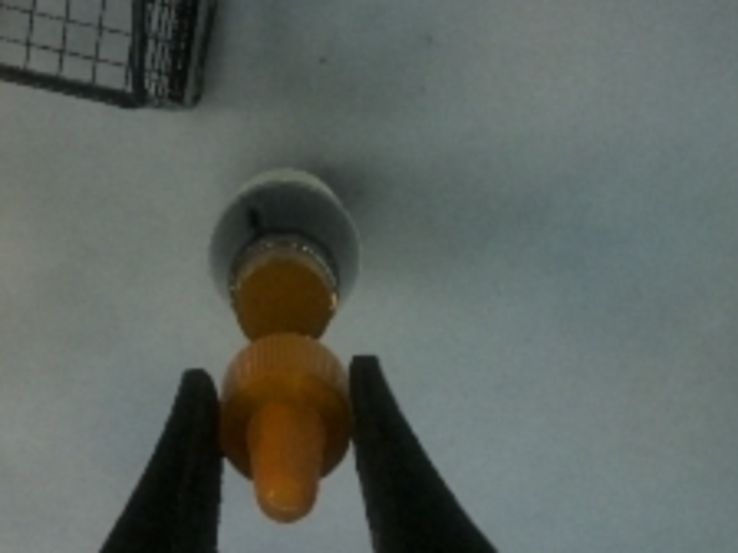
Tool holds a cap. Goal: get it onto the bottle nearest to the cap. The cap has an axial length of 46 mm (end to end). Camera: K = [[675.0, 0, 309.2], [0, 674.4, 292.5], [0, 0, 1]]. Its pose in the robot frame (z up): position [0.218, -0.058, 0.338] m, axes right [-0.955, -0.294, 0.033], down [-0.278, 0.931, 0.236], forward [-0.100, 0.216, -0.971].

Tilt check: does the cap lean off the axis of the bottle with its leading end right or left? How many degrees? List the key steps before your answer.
Leading end at [285, 391]
30 mm back along its center line: [286, 459]
If it were straight, that would be at [285, 447]
The difference has a component of 1.1 px right
At about 4.93 px/mm, that's 1.1 / 4.93 = 0.2 mm
Its tail end leans asin(0.2 / 30) = 0° that way
So: 0°
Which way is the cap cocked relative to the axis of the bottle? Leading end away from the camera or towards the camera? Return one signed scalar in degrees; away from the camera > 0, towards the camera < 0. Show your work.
Leading end at [285, 391]
30 mm back along its center line: [286, 459]
If it were straight, that would be at [285, 447]
The difference has a component of 11.6 px away from the camera
At about 4.51 px/mm, that's 11.6 / 4.51 = 2.6 mm
Its tail end leans asin(2.6 / 30) = 5° that way, so its leading end points towards the camera
So: -5
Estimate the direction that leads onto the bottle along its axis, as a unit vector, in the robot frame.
[0.00, 0.00, -1.00]
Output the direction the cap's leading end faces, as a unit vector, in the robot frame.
[0.03, -0.08, -1.00]
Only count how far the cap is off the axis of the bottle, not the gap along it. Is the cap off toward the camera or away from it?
away
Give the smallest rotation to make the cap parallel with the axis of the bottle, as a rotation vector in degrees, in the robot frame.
[5, 2, 0]
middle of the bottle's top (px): [283, 308]
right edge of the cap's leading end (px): [349, 391]
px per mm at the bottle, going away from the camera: 3.7
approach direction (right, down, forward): [-0.03, -0.24, 0.97]
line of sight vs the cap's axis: 27°
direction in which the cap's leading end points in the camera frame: [-0.04, -0.32, 0.95]
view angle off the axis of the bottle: 15°
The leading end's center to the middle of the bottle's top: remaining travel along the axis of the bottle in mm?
Hard to tell when looking along the axis: about 4 to 23 mm. A side view would settle it.
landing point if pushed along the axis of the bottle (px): [285, 369]
